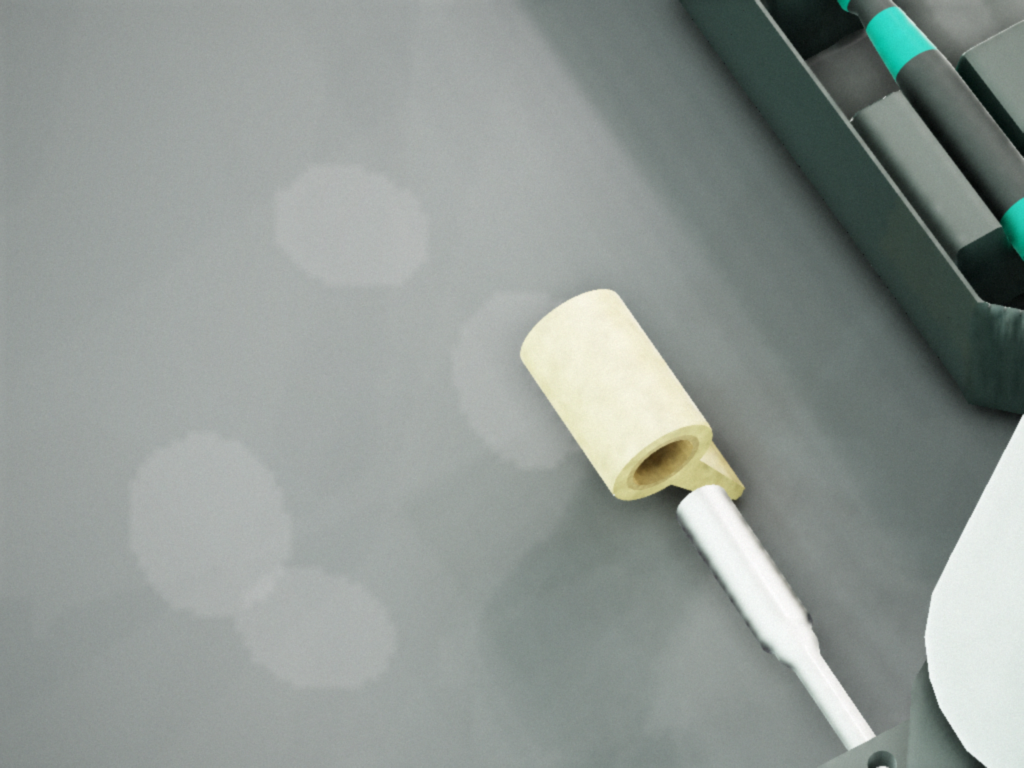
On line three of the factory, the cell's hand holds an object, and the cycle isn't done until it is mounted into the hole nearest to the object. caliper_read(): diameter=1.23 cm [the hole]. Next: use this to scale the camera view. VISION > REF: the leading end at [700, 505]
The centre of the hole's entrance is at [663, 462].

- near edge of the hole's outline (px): [655, 451]
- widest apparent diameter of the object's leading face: 57 px
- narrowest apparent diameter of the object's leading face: 33 px
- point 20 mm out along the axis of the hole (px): [723, 550]
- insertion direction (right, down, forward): [-0.51, -0.75, 0.42]
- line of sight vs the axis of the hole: 67°
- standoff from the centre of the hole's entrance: 10 mm
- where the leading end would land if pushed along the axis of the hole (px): [671, 463]
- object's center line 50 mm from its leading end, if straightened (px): [855, 729]
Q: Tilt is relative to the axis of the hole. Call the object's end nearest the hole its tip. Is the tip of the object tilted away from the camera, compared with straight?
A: Yes
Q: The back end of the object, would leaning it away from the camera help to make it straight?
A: Yes
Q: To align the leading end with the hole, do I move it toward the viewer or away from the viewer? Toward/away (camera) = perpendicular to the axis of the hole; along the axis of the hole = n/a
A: toward
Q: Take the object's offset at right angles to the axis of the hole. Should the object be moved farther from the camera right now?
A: No
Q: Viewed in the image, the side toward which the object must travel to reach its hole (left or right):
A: Left
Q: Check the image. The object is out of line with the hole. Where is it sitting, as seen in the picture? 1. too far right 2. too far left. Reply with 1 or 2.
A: 1
